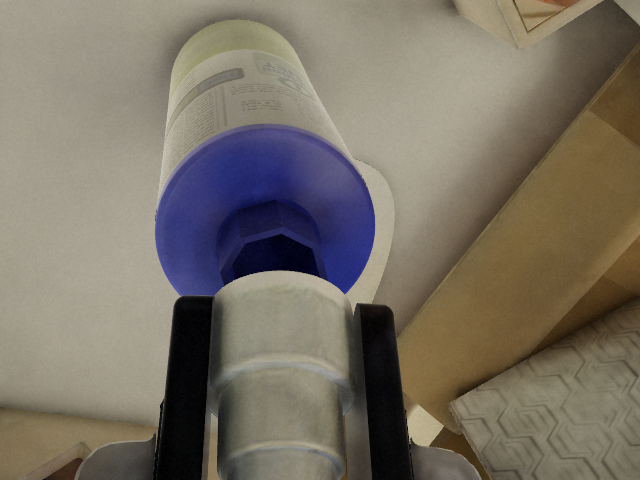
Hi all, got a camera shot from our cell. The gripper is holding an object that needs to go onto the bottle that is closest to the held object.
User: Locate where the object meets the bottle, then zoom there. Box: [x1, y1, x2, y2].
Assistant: [120, 140, 460, 480]
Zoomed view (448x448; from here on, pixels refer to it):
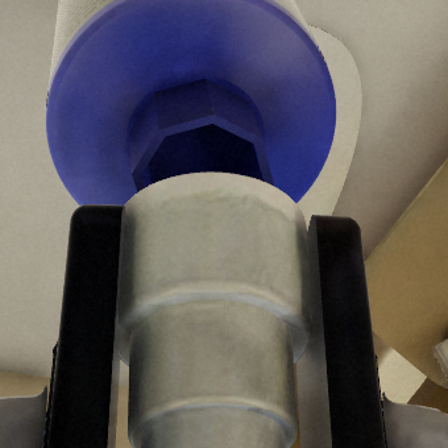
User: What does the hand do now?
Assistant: Tilt the object's tail end 9° right and 20° to the near side, pivoting on its leading end. Then slide it straight on.
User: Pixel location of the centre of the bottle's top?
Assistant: [203, 179]
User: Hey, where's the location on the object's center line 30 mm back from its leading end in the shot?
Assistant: [210, 429]
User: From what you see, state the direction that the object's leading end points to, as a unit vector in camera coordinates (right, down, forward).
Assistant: [-0.03, -0.75, 0.66]
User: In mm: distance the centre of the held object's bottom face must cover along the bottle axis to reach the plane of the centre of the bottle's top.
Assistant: 14 mm
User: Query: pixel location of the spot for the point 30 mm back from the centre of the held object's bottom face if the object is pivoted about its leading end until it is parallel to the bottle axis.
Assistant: [237, 371]
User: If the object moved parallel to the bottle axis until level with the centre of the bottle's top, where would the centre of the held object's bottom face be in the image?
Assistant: [201, 181]
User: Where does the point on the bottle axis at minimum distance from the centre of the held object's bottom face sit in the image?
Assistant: [212, 228]
